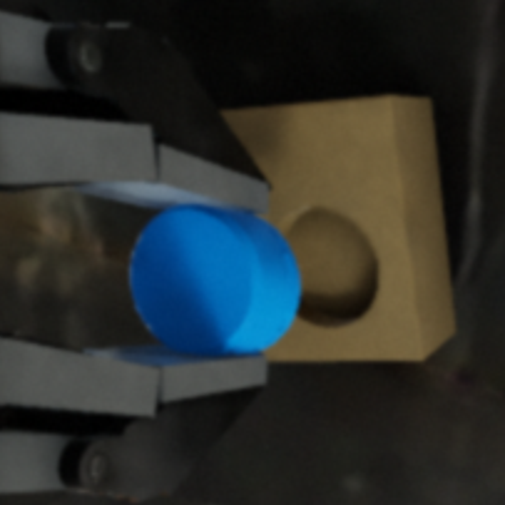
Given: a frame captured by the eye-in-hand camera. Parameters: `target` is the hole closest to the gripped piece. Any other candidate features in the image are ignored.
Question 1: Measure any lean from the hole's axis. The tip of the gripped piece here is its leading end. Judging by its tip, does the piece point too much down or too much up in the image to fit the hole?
down
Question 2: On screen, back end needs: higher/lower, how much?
Lower, 12°
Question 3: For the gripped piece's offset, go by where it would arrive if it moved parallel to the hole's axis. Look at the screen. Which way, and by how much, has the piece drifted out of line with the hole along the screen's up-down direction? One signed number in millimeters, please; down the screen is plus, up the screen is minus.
-4 mm
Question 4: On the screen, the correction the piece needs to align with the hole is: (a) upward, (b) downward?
(b) downward
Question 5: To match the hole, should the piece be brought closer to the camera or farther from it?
Farther
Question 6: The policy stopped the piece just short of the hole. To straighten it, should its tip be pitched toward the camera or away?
Its tip should be pitched toward the camera.
